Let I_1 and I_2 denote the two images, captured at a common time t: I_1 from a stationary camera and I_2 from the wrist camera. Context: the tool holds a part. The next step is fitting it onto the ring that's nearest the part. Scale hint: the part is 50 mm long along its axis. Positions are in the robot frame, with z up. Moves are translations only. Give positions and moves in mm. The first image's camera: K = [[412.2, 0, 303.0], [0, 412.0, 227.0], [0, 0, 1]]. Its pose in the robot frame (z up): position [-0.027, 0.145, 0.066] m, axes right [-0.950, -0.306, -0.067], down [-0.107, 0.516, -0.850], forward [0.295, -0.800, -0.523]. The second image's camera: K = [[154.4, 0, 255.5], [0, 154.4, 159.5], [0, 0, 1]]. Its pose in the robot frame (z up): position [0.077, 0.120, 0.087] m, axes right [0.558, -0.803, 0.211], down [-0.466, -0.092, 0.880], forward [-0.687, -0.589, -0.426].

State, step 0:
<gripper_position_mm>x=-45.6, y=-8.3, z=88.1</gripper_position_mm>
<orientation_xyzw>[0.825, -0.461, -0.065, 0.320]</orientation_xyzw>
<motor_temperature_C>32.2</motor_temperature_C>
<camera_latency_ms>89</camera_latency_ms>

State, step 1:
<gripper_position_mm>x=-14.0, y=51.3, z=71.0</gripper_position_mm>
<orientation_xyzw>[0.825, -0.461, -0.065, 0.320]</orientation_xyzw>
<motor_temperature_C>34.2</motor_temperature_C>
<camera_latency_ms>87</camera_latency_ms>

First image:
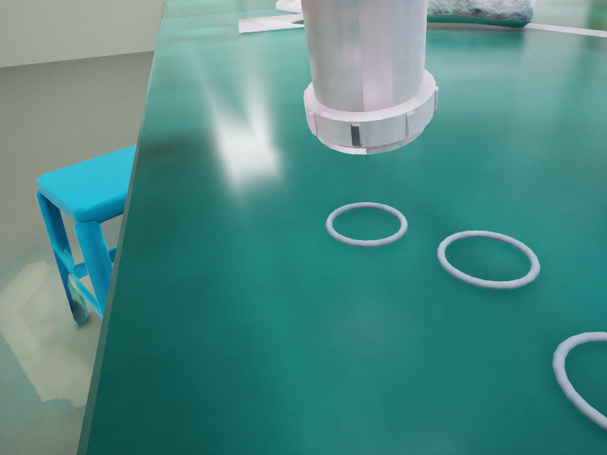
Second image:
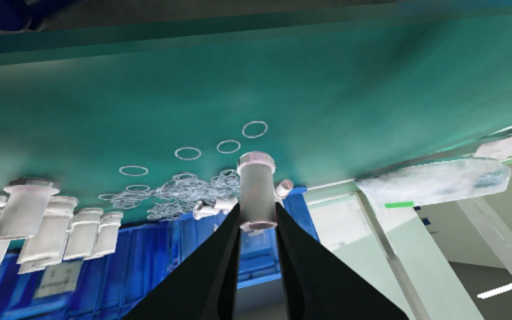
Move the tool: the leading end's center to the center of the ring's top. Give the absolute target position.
x=-12.4, y=44.9, z=39.7

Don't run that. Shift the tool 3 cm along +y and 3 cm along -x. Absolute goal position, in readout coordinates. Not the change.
x=-44.0, y=81.3, z=71.0

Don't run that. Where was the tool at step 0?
x=-45.6, y=-8.3, z=88.1
